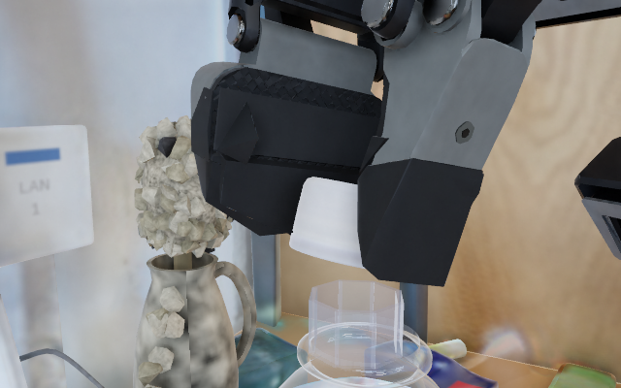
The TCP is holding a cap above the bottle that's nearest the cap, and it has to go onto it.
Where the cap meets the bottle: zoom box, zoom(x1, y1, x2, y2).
zoom(230, 160, 430, 360)
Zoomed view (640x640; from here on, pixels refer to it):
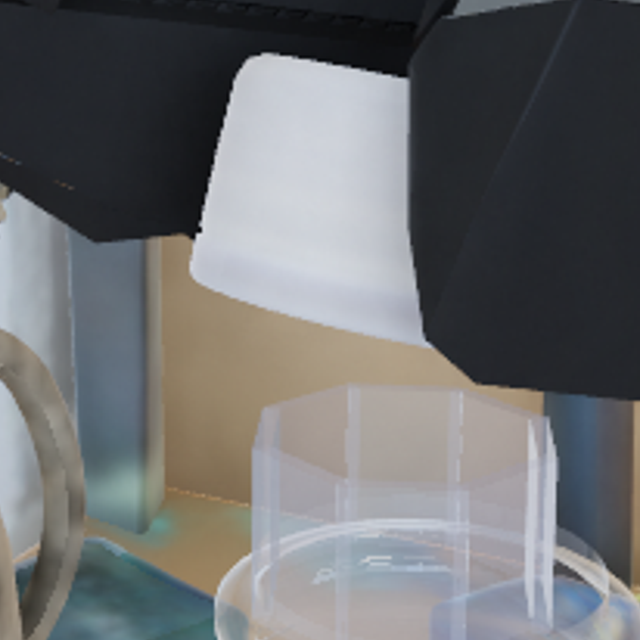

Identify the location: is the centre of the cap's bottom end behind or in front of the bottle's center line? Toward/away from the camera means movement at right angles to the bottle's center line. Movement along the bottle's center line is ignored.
In front

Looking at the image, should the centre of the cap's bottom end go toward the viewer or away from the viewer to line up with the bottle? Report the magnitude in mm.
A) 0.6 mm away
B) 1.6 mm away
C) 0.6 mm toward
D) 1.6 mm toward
B

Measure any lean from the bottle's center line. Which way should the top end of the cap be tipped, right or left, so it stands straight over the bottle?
It should be tipped left.

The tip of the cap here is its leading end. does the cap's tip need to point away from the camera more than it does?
yes

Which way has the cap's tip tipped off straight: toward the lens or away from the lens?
Toward the lens, by 10°.
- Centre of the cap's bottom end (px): (381, 314)
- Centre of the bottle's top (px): (403, 432)
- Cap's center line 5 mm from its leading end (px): (394, 249)
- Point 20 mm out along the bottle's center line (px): (409, 180)
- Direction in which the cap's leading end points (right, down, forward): [-0.21, 0.98, 0.01]

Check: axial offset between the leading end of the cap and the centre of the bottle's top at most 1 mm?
No
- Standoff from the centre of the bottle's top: 9.9 mm
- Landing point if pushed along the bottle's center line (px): (378, 439)
